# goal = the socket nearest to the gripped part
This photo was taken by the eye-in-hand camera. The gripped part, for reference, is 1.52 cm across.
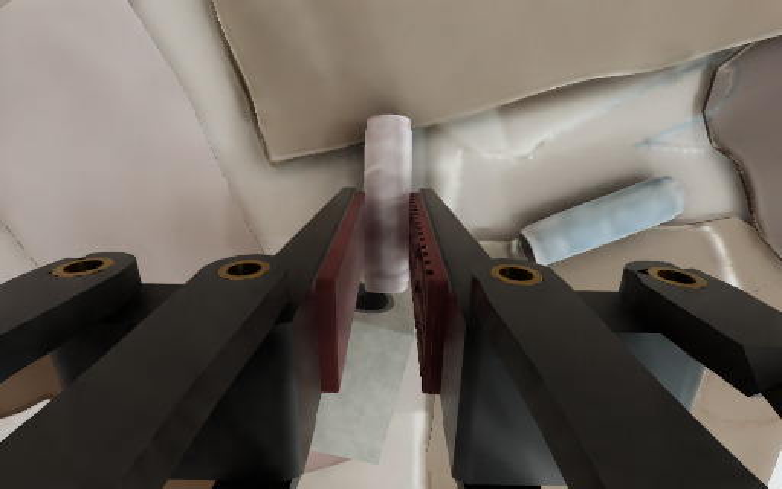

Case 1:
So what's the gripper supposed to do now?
Tilt the gripped part's rear end 12° to the right and 17° toward the viewer, pivoting on its leading end. Move the gripped part 6.6 mm to the left. Then push it straight in.
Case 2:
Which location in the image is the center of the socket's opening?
[363, 296]
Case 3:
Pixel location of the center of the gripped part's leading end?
[385, 289]
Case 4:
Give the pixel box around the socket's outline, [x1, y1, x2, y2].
[338, 284, 388, 310]
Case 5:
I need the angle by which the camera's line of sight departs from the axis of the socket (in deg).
62
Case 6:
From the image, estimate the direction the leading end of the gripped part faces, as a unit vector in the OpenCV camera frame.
[-0.02, 1.00, 0.04]
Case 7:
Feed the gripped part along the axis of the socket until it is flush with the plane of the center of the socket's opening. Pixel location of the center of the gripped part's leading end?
[383, 300]
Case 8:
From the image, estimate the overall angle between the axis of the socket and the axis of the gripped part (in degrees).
21
